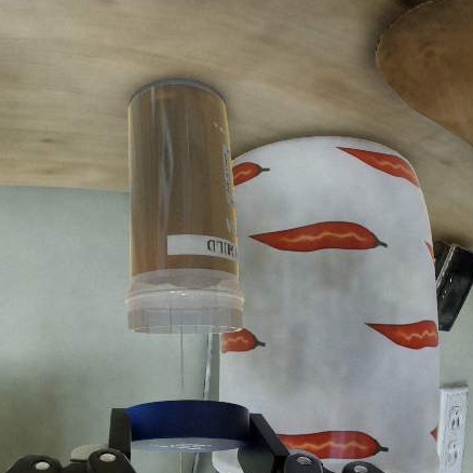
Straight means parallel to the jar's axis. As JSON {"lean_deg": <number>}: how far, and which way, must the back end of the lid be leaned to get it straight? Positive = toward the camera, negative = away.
{"lean_deg": -18}
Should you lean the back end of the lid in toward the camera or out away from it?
away
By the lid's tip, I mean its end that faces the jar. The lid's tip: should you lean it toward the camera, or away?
toward
